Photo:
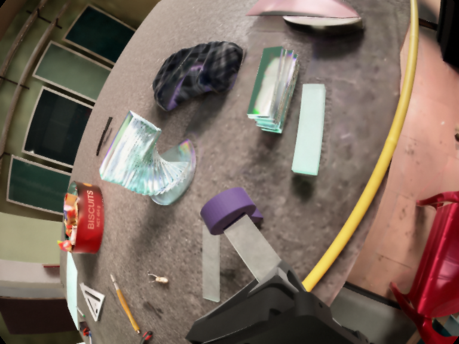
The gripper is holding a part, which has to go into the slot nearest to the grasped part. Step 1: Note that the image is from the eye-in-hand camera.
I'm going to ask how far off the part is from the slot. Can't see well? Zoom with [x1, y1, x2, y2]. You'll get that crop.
[190, 160, 290, 260]
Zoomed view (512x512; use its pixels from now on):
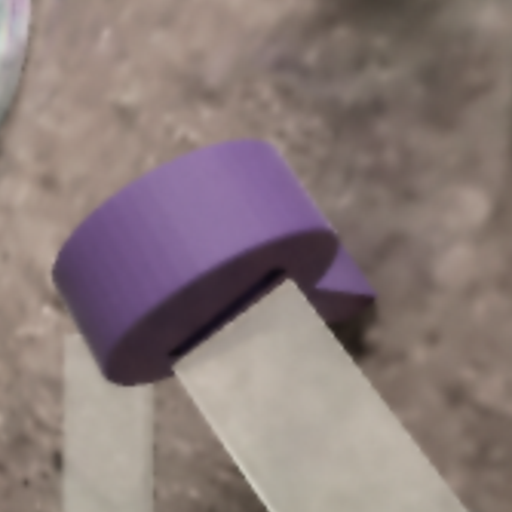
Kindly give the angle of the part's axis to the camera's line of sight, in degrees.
73
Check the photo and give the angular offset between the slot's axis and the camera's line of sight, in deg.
74
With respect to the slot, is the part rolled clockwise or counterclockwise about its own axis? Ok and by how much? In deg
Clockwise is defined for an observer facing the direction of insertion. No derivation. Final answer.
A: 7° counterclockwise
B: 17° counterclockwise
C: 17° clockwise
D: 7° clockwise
C
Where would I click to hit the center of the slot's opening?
(225, 314)
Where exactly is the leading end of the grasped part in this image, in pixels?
(232, 324)
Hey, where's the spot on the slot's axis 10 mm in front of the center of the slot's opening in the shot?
(252, 357)
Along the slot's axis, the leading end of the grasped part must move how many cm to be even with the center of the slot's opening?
0.25 cm
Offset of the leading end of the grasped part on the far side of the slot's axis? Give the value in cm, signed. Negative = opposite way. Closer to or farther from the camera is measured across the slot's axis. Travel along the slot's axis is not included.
+0.02
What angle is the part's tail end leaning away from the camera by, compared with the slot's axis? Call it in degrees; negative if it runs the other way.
-1
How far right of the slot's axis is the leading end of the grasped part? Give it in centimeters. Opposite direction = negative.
+0.01
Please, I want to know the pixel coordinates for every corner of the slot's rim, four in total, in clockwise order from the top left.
(163, 357), (273, 267), (288, 268), (180, 355)
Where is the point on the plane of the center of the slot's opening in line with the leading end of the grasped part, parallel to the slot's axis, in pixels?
(226, 313)
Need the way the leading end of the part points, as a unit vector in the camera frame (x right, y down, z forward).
[-0.53, -0.68, 0.50]
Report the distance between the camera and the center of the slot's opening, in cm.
19.1 cm
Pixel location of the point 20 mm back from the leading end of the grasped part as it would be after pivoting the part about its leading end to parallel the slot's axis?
(287, 412)
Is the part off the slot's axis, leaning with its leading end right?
No
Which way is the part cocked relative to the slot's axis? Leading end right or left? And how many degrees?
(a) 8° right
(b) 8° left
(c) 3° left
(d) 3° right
c
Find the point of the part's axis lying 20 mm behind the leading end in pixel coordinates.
(292, 409)
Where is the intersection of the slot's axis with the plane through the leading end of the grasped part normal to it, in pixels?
(232, 325)
